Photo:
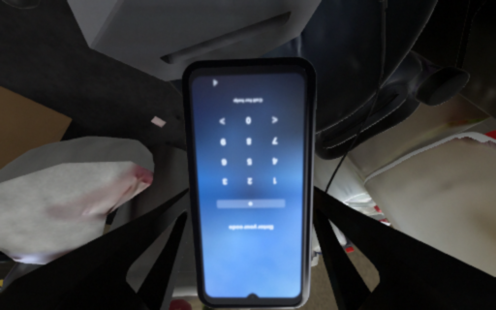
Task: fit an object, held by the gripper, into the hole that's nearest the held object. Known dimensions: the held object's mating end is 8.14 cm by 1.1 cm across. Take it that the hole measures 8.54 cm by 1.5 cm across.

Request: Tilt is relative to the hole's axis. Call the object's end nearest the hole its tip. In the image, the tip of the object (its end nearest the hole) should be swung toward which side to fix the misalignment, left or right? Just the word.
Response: left
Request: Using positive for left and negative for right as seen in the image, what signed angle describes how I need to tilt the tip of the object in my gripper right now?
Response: 15°
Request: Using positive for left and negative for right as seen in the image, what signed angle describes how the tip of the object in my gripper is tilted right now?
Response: -15°
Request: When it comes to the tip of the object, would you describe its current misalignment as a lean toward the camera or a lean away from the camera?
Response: Away
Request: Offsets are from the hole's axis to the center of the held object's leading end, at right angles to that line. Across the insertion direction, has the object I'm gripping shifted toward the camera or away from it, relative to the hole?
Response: It has shifted toward the camera.
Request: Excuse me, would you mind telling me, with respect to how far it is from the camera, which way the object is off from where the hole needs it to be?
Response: Too near the camera
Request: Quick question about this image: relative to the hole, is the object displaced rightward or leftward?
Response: It's displaced rightward.
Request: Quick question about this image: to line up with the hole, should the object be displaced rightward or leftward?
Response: It should be displaced leftward.
